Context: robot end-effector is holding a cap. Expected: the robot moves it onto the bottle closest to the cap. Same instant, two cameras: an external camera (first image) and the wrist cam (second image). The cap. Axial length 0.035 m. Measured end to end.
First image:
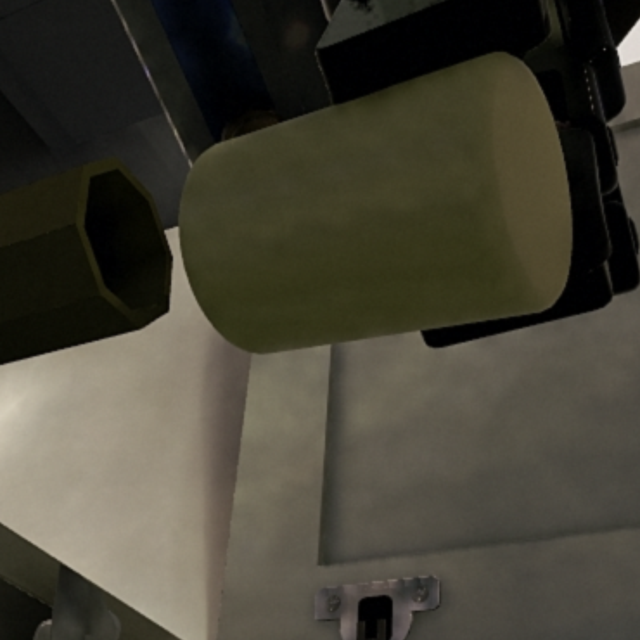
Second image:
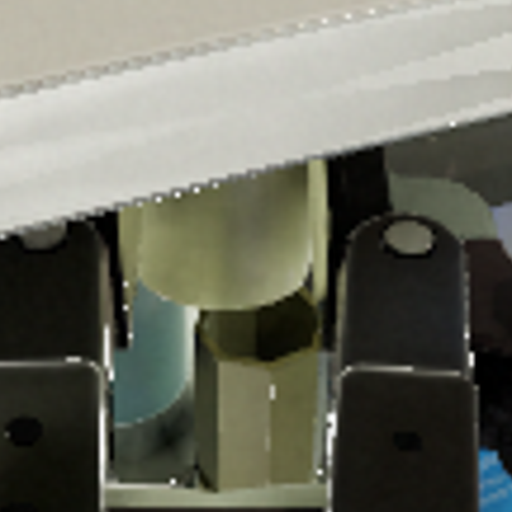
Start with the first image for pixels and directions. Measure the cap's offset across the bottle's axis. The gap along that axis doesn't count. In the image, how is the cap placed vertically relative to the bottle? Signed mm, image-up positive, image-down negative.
-5 mm
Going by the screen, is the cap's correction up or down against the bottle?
The correction is up on the screen.
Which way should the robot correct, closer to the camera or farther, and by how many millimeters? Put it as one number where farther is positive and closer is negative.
-4 mm
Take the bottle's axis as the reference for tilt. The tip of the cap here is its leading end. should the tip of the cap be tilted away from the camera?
no
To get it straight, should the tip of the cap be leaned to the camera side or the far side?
Lean it 11° to the camera side.
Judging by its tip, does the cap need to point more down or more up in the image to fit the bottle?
down
